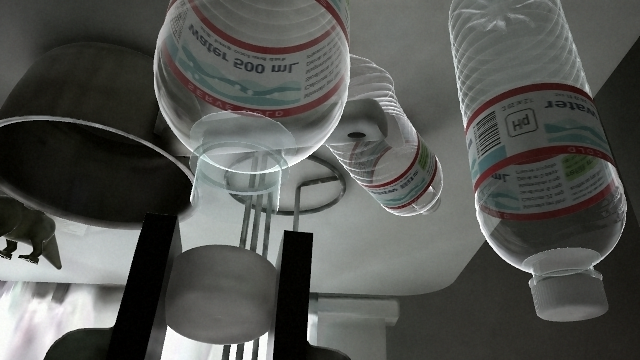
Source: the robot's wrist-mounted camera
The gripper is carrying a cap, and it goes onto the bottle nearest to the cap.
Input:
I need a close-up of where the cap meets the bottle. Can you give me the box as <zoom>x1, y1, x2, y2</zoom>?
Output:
<zoom>50, 60, 350, 360</zoom>
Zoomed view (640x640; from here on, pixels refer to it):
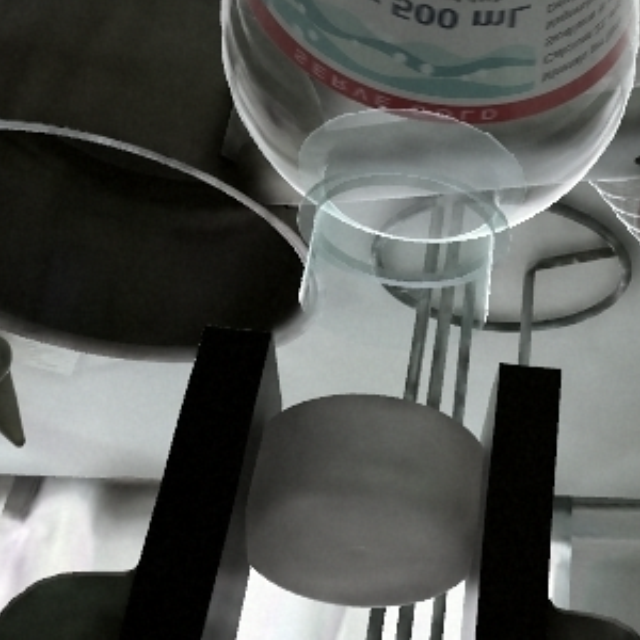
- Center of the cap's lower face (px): (372, 467)
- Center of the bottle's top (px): (404, 237)
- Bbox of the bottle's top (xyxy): [298, 174, 509, 290]
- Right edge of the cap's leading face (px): (488, 480)
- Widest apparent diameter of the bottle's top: 212 px
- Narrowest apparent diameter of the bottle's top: 110 px
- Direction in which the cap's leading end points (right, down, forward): [-0.01, -0.69, 0.72]
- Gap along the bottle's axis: 32 mm
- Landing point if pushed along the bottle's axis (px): (405, 237)
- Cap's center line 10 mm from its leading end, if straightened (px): (360, 552)
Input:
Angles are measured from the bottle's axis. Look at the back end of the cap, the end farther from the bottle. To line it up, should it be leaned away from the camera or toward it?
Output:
Away
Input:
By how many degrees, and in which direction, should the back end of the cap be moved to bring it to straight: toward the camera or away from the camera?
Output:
15°, away from the camera
